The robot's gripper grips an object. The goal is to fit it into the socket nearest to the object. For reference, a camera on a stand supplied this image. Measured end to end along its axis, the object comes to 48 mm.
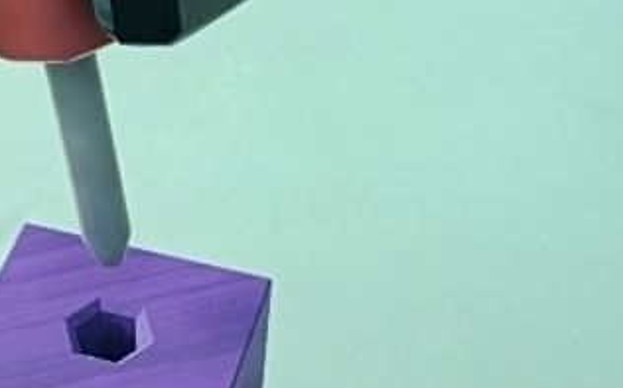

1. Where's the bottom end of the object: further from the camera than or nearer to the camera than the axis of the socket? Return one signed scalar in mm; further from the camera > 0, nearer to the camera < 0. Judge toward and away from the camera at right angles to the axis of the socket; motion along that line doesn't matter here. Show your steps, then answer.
Leading end at [112, 262], socket at [109, 330]
Gap along the axis ≈ 6.1 mm
Pushed straight in, it lands at [112, 310]
Its miss has a component of 20.8 px further from the camera
Scale that way ≈ 8.26 px/mm
Offset = 20.8 / 8.26 = 2.5 mm
So: 2.5
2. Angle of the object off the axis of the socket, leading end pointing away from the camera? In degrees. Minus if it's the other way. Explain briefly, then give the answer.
Leading end at [112, 262]
20 mm back along its center line: [71, 68]
If it were straight, that would be at [112, 82]
The difference has a component of 18.5 px further from the camera
At about 7.8 px/mm, that's 18.5 / 7.8 = 2.4 mm
Its top leans asin(2.4 / 20) = 7° that way, so its leading end points nearer to the camera
So: -7
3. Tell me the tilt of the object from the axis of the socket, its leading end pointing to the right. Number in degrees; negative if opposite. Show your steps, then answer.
Leading end at [112, 262]
20 mm back along its center line: [71, 68]
If it were straight, that would be at [112, 82]
The difference has a component of 40.6 px to the left
At about 12.59 px/mm, that's 40.6 / 12.59 = 3.2 mm
Its top leans asin(3.2 / 20) = 9° that way, so its leading end points to the right
So: 9
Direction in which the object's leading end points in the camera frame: [0.21, 0.81, 0.54]
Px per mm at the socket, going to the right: 11.4
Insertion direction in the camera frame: [0.06, 0.75, 0.66]
